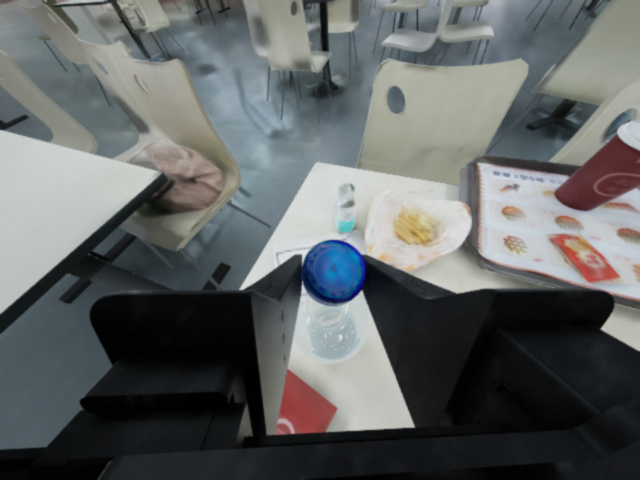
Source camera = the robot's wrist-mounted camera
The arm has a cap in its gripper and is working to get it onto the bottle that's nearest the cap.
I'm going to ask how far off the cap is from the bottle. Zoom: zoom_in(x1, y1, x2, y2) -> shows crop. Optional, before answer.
zoom_in(280, 230, 390, 340)
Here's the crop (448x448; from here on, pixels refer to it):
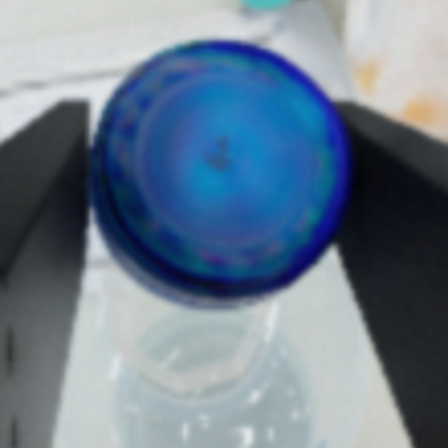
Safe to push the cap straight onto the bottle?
Not yet. Swing the cap's upper end 7.6° left and 9.8° away from the camera, pivoting on its leading end. Shift the cap 5.8 mm left and 6.9 mm towards the camera. Then push it straight on.
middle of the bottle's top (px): (186, 290)
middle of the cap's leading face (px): (209, 185)
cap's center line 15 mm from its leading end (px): (224, 158)
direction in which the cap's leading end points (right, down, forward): [-0.07, 0.38, 0.92]
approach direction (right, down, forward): [0.09, 0.52, 0.85]
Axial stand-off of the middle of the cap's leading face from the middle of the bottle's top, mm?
Unclear when looking along the axis: about 21 to 35 mm. A look from the side would help.
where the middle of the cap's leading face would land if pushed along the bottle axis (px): (214, 242)
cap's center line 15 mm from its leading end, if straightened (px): (204, 140)
